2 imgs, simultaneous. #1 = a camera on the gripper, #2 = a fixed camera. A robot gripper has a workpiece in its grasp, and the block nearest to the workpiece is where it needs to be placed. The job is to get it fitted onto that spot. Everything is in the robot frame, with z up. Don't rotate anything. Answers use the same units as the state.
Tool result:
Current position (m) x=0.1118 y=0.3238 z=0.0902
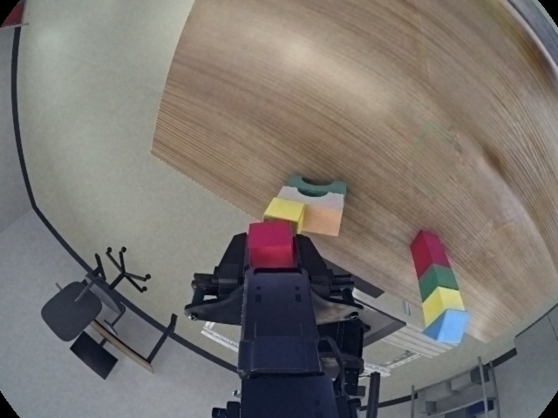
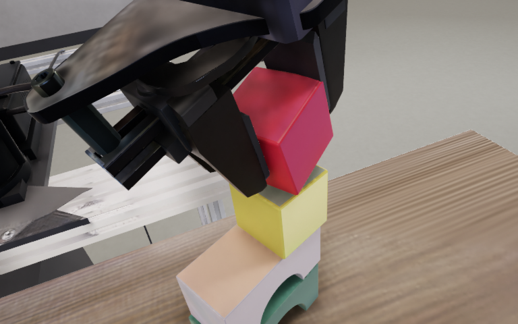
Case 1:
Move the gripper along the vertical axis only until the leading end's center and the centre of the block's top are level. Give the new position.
x=0.1118 y=0.3238 z=0.0834
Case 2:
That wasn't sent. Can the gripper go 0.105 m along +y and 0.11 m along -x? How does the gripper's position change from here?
x=-0.1100 y=0.1050 z=0.0000
